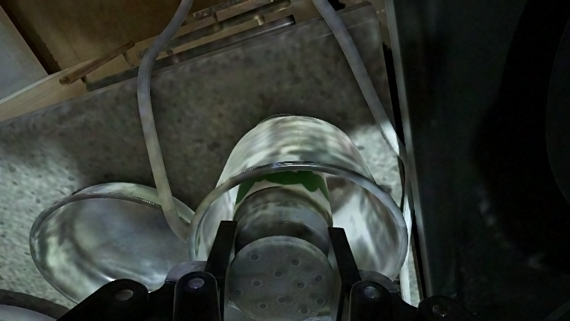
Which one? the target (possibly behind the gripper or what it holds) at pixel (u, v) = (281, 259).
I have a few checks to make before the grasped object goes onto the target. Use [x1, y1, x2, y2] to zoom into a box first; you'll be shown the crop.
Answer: [200, 101, 420, 321]
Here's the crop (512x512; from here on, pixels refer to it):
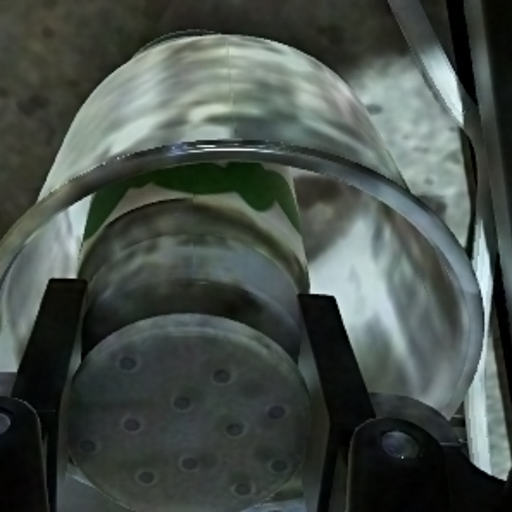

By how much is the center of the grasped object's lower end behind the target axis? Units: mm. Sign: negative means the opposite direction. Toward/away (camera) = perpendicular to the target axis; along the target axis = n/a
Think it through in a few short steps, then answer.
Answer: Leading end at (188, 410), target at (190, 368)
Gap along the axis ≈ 11.4 mm
Pushed straight on, it lands at (189, 356)
Its miss has a component of 12.0 px toward the viewer
Scale that way ≈ 4.08 px/mm
Offset = 12.0 / 4.08 = 2.9 mm
Answer: -2.9

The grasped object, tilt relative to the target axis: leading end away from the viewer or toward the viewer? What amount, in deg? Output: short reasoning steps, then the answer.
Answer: If it were straight, the grasped object would be seen about 50° from end-on
It's seen about 43° from end-on
Its tail end leans 50 - 43 = 7° toward the viewer, so its leading end points away from the viewer
Answer: away, 7°

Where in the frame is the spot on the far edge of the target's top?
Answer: (188, 446)

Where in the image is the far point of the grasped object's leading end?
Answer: (186, 499)

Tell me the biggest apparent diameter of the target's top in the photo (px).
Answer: 234 px

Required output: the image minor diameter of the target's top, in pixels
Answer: 164 px

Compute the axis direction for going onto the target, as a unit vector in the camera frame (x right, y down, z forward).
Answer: [0.01, -0.52, 0.86]

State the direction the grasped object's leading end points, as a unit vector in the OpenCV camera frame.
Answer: [0.00, -0.40, 0.91]

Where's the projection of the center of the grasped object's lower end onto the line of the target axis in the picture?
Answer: (189, 422)

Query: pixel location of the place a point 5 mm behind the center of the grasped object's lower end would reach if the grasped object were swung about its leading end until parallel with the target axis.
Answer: (187, 436)

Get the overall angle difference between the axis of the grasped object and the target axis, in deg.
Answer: 7°
